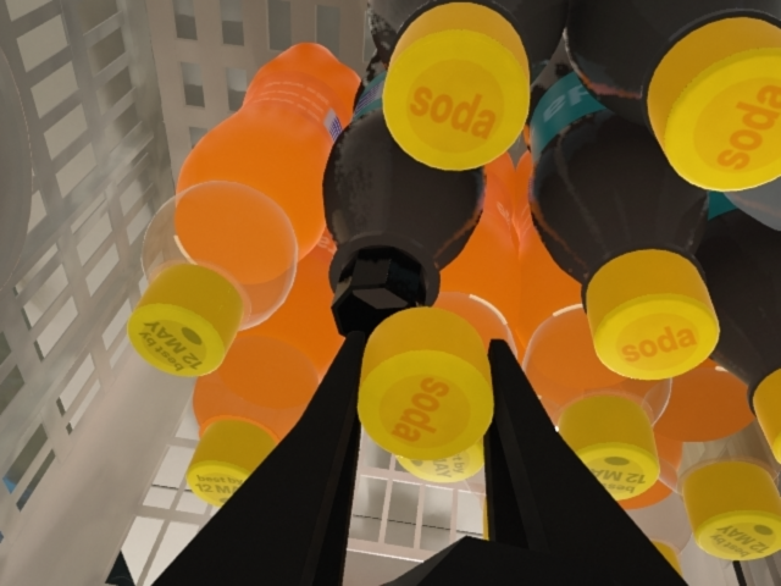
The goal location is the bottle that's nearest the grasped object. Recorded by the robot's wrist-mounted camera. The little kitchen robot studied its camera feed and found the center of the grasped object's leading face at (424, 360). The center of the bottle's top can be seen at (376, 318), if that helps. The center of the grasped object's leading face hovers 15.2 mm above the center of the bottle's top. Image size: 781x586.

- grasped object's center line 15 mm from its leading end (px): (425, 400)
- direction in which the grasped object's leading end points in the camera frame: [0.04, -0.45, 0.89]
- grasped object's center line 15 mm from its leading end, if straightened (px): (418, 411)
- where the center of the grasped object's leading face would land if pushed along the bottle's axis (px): (430, 316)

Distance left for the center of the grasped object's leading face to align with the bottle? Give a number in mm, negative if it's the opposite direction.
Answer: +13.1

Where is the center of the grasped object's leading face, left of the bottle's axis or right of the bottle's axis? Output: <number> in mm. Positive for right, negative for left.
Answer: +13.1

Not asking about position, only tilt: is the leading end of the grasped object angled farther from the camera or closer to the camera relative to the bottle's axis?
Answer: farther

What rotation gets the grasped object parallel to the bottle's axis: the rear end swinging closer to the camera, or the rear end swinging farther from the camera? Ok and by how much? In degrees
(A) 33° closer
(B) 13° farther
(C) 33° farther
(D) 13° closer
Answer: B

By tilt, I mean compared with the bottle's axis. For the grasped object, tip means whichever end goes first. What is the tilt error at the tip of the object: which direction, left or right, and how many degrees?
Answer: Left, 3°

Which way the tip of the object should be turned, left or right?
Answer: It should be turned to the right.

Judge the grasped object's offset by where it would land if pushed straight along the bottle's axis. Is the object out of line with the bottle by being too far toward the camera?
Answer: Yes

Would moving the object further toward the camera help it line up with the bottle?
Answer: No
